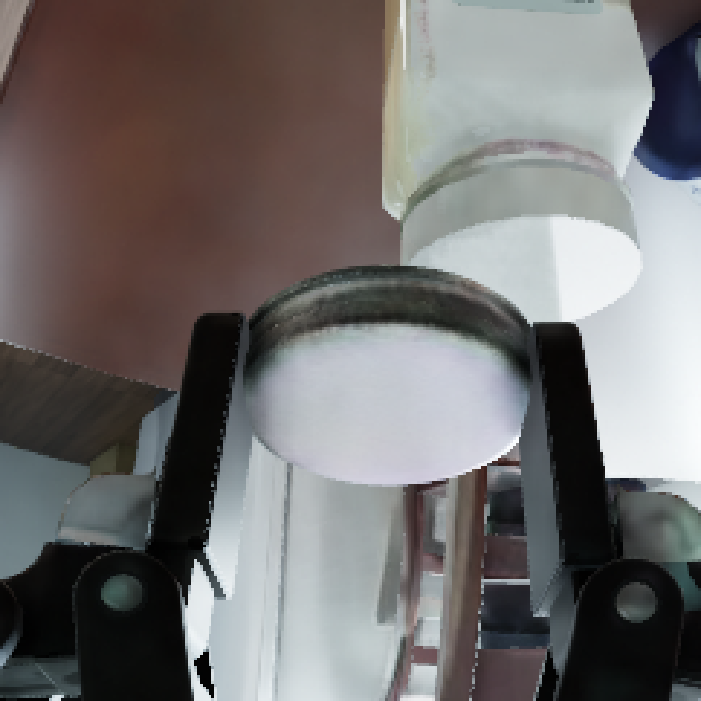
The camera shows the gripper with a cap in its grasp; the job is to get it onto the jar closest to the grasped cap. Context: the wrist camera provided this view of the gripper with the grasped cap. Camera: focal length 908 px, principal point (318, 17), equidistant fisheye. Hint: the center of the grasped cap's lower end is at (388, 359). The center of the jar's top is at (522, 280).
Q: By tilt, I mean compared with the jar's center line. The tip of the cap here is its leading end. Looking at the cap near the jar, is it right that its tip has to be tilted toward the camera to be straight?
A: Yes

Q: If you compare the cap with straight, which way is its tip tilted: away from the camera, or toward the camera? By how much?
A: Away from the camera, 13.0 degrees

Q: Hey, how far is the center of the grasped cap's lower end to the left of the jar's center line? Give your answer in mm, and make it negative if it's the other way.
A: 21.0

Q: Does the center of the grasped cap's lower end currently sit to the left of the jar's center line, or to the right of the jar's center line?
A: left
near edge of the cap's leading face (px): (375, 261)
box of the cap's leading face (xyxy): [239, 263, 537, 434]
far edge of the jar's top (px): (516, 331)
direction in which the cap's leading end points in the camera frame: [0.08, -0.53, 0.84]

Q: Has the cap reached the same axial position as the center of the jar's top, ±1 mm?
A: no
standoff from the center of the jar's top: 13.5 mm
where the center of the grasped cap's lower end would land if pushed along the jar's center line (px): (389, 281)
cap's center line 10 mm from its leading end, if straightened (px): (387, 421)
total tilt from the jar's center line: 13.0°
